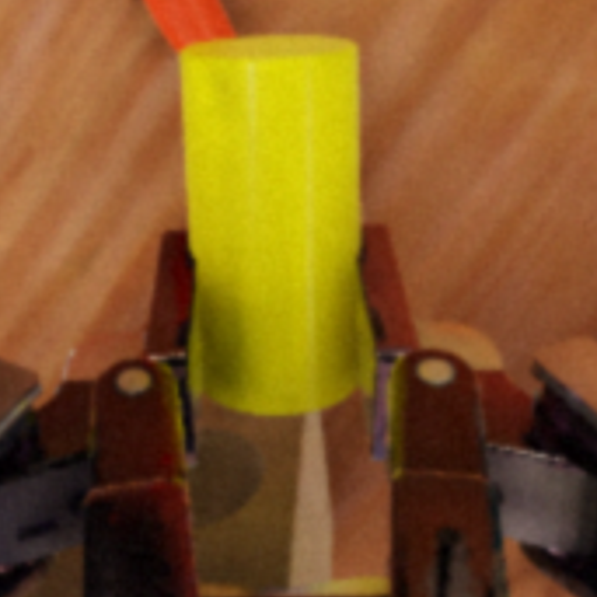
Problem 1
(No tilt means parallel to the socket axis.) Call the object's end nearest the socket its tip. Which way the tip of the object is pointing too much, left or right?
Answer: It points too much to the left.
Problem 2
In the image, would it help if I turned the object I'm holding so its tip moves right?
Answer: Yes
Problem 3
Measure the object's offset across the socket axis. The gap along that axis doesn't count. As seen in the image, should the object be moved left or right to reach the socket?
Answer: Left
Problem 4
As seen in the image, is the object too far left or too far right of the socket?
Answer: Too far right
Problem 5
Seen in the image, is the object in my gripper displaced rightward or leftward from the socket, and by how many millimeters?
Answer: Rightward, 20 mm
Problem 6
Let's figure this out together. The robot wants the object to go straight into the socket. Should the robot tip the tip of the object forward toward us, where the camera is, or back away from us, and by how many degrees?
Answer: Back away from us, 3 degrees.
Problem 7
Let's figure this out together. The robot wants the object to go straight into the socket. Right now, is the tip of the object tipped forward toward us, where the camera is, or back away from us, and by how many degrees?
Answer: Forward toward us, 3 degrees.
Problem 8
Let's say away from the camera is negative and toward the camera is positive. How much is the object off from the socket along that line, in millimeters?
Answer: +6 mm
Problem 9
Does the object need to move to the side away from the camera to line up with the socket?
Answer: Yes
